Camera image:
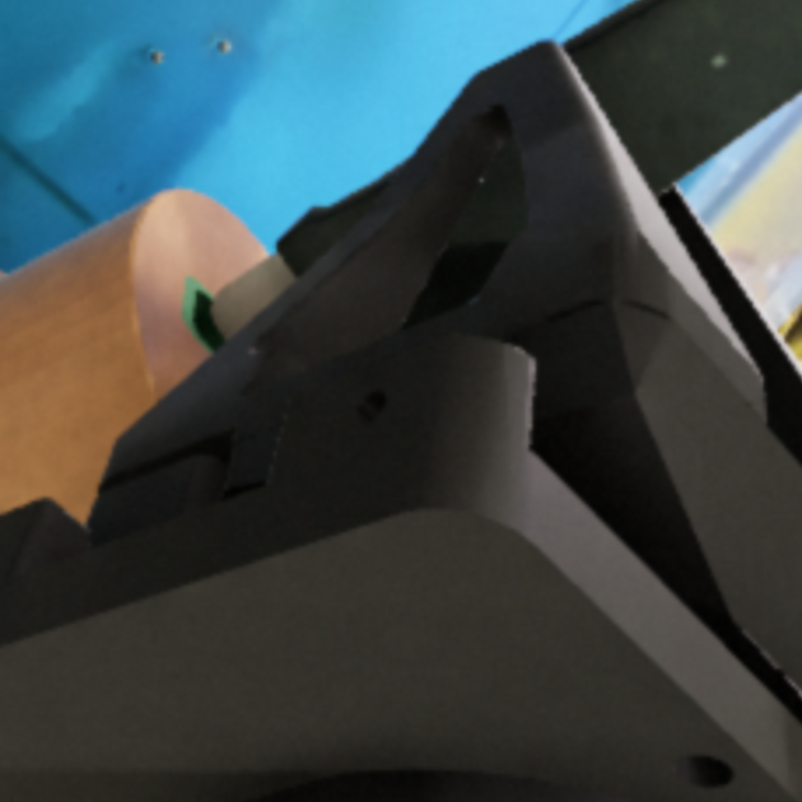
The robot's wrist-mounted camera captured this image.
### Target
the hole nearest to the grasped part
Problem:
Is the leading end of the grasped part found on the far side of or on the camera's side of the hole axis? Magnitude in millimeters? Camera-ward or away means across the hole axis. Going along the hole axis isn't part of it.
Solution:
camera's side, 7.7 mm
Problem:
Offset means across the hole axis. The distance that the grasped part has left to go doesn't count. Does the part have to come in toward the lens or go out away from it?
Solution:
out
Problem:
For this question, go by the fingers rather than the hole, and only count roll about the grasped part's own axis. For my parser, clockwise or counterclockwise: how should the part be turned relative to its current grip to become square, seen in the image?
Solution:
counterclockwise
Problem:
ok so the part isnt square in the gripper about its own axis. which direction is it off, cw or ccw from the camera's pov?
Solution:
cw
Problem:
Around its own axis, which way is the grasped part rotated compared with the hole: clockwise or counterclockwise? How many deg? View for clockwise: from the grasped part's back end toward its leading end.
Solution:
clockwise, 22°
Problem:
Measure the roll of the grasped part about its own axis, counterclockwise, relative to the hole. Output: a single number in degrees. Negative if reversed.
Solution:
-22
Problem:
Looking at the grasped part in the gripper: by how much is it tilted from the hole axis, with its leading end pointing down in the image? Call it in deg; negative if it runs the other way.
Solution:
+6
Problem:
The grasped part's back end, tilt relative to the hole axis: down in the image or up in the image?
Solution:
up
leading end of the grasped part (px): [239, 358]
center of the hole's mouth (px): [243, 356]
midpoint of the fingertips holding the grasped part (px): [571, 124]
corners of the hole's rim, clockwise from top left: [196, 283], [289, 380], [289, 428], [192, 329]
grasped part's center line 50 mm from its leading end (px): [504, 187]
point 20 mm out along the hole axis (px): [348, 304]
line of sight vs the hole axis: 64°
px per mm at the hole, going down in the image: 6.5
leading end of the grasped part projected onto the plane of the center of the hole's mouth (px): [223, 366]
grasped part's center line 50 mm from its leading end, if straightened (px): [522, 219]
